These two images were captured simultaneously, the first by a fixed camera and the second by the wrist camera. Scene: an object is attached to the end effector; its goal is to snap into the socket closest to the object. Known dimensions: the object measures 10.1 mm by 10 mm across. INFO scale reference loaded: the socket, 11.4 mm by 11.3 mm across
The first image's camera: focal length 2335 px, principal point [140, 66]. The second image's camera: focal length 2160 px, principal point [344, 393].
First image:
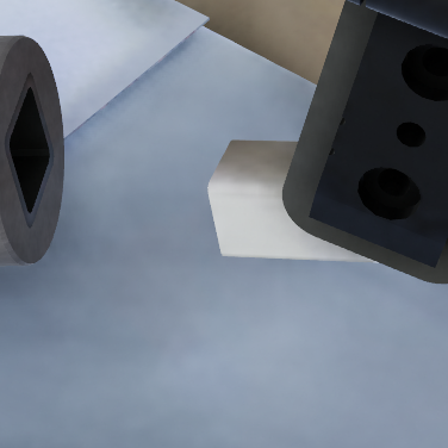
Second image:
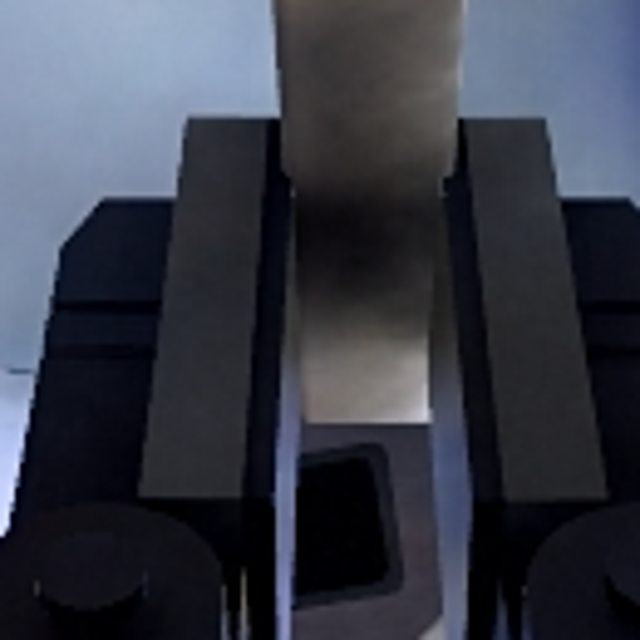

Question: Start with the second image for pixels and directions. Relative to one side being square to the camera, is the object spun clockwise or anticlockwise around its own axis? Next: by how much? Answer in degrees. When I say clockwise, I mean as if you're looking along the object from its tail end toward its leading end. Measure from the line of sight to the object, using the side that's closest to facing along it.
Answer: 1° anticlockwise

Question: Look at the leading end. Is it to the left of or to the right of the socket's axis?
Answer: Right

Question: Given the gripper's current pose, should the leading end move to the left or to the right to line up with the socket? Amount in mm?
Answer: 7.8 mm left

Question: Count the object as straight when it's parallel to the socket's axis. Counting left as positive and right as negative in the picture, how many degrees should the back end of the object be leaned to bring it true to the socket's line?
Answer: 6°

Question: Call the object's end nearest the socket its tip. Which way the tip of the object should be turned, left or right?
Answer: It should be turned to the right.

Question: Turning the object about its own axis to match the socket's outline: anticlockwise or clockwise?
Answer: Anticlockwise

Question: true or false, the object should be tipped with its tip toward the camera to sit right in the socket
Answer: true

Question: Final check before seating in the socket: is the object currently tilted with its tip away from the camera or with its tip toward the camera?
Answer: It is tilted with its tip 3° away from the camera.
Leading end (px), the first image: [227, 197]
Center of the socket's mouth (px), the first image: [30, 150]
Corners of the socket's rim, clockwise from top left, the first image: [30, 82], [51, 155], [29, 217], [7, 144]
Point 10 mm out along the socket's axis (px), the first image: [111, 148]
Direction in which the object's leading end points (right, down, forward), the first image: [-0.93, -0.01, 0.38]
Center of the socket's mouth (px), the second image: [313, 527]
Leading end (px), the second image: [368, 360]
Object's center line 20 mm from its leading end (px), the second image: [367, 222]
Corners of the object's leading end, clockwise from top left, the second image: [299, 300], [434, 298], [438, 422], [299, 424]
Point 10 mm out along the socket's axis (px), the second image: [296, 478]
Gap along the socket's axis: 25.2 mm
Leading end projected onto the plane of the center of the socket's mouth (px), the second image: [403, 499]
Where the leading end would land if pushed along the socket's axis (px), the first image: [17, 201]

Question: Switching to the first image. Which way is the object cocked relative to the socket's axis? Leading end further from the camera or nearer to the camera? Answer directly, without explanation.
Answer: Further
